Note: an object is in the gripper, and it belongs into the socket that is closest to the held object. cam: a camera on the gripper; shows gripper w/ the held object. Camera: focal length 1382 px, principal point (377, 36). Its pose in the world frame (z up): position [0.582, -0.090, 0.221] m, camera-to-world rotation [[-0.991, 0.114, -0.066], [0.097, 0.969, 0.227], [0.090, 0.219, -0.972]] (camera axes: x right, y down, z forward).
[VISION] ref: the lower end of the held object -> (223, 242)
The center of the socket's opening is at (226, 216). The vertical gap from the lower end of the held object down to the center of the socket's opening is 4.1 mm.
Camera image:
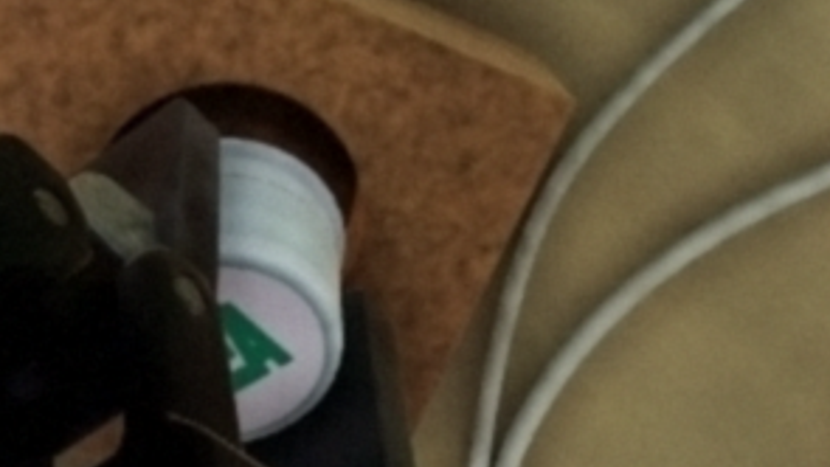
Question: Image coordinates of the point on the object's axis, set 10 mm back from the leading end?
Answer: (222, 286)

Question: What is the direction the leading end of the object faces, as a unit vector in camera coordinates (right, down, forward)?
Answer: [-0.08, -0.43, 0.90]

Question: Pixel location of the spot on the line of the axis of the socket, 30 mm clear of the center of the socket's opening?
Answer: (222, 305)

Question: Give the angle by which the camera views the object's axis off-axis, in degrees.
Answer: 34 deg

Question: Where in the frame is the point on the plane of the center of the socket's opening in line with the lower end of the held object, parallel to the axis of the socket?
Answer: (224, 231)

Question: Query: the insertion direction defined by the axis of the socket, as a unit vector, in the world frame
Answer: [0.00, 0.00, -1.00]

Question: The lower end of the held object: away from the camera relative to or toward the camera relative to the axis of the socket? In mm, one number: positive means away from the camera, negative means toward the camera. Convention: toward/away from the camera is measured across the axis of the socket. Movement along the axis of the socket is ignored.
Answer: 2.2

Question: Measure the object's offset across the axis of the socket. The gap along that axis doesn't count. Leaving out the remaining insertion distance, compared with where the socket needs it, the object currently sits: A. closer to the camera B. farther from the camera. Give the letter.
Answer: B

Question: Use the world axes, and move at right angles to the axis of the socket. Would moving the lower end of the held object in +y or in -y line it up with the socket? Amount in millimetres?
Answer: -y, 2.2 mm

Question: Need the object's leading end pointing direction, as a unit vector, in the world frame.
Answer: [-0.03, -0.22, -0.98]

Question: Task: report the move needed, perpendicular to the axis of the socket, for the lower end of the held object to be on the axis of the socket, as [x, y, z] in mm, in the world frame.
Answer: [-0.5, -2.2, 0.0]

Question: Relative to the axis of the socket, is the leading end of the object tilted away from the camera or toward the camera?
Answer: Toward

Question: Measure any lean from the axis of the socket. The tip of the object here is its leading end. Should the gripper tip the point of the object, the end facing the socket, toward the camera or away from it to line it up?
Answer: Away from it
